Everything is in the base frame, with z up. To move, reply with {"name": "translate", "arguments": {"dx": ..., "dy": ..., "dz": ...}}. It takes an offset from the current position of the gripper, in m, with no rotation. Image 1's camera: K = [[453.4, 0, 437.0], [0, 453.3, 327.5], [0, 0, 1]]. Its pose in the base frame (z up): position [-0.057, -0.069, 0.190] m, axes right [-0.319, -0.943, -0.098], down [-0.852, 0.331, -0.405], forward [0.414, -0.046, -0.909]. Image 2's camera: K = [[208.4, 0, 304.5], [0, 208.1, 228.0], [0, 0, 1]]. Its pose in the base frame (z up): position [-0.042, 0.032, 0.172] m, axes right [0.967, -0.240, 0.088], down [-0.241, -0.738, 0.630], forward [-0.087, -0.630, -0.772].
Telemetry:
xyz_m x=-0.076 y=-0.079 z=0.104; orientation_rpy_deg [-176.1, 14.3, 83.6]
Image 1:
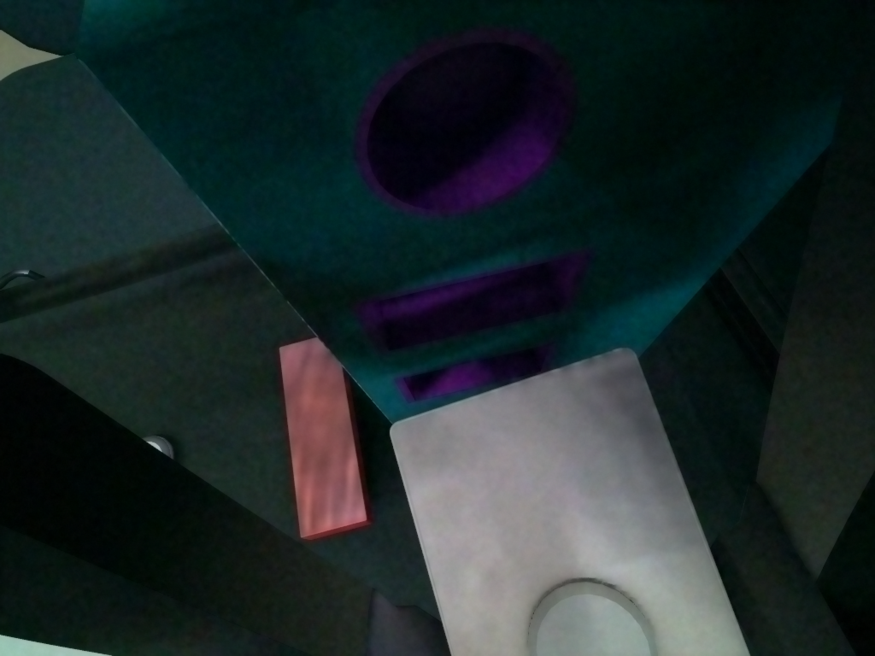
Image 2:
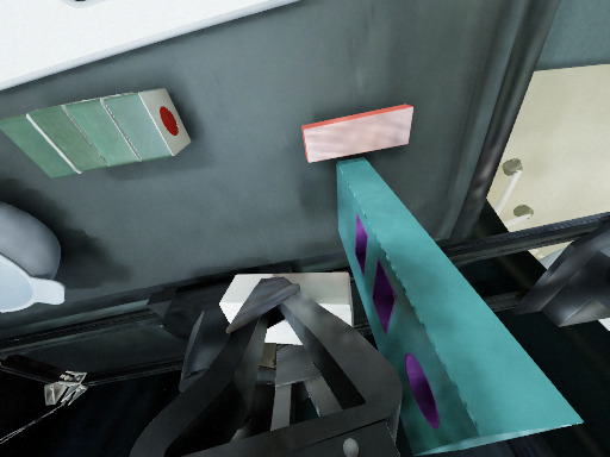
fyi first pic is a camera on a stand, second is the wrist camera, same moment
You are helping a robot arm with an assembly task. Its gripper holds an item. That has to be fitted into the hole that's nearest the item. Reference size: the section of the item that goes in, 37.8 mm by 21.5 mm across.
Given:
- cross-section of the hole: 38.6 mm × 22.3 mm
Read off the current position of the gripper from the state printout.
x=-0.076 y=-0.079 z=0.104

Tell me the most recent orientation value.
[-176.1, 14.3, 83.6]
